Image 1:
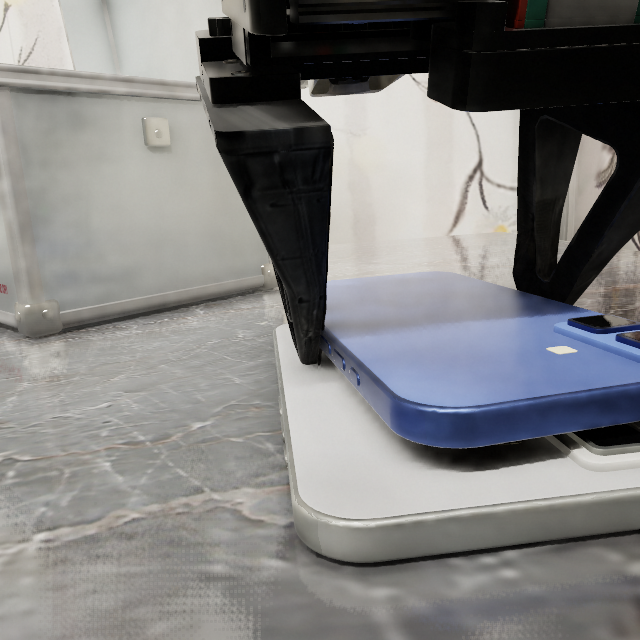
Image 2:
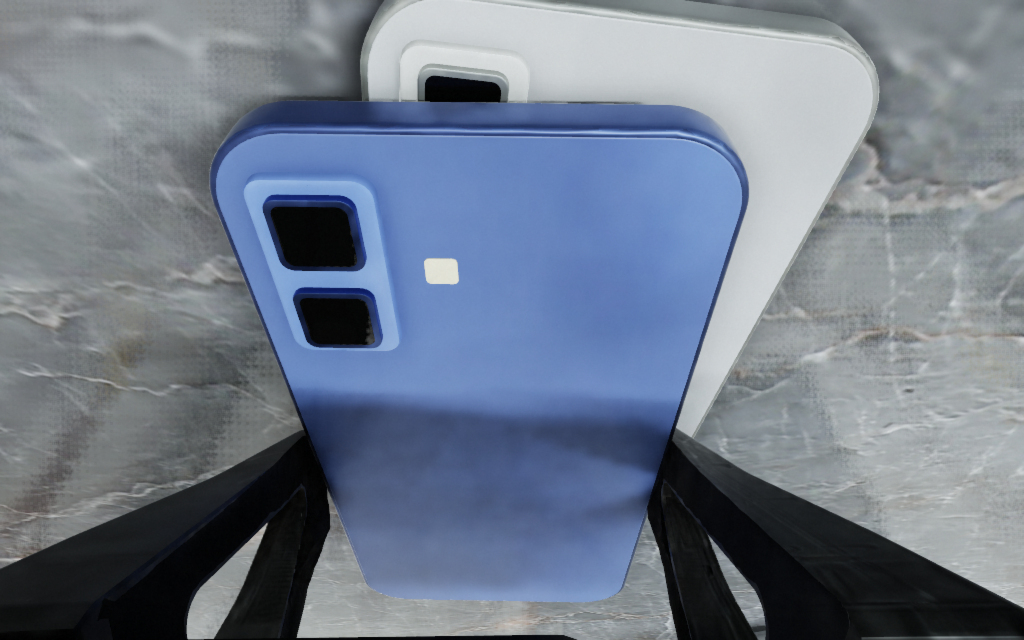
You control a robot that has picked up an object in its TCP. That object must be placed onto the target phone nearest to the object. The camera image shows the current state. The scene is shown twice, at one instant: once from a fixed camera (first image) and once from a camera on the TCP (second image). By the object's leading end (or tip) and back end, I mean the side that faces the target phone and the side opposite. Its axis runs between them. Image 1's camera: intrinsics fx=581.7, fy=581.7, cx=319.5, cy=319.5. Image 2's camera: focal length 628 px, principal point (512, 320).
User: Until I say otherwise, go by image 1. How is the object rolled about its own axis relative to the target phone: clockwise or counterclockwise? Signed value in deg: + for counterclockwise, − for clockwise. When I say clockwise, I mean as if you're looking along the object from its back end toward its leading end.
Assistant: 6.2
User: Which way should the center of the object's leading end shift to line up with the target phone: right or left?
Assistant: left
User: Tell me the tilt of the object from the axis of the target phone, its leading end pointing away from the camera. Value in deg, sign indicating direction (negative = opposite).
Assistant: 0.3
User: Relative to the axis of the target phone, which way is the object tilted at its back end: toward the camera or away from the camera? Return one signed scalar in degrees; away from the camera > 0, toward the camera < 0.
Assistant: -0.3
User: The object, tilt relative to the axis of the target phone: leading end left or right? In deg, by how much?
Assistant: left, 0.3°
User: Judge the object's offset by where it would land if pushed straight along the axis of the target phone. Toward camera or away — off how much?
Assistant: 13.2 mm away from the camera.
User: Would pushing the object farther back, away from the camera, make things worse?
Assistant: Yes
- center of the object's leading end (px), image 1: (437, 334)
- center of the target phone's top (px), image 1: (408, 366)
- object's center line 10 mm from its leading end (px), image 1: (436, 300)
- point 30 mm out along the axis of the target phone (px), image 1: (404, 258)
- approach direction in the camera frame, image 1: [0.07, 0.98, 0.21]
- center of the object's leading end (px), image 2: (490, 431)
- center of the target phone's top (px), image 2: (551, 383)
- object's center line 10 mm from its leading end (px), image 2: (488, 473)
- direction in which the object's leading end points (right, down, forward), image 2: [0.02, -0.71, 0.70]
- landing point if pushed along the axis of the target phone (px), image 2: (491, 409)
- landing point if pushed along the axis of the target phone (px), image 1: (437, 353)
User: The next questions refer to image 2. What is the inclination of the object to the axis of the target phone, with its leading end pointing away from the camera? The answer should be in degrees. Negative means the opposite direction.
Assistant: 0.4
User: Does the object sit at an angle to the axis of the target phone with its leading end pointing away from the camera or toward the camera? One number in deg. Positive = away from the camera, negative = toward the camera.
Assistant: 0.4
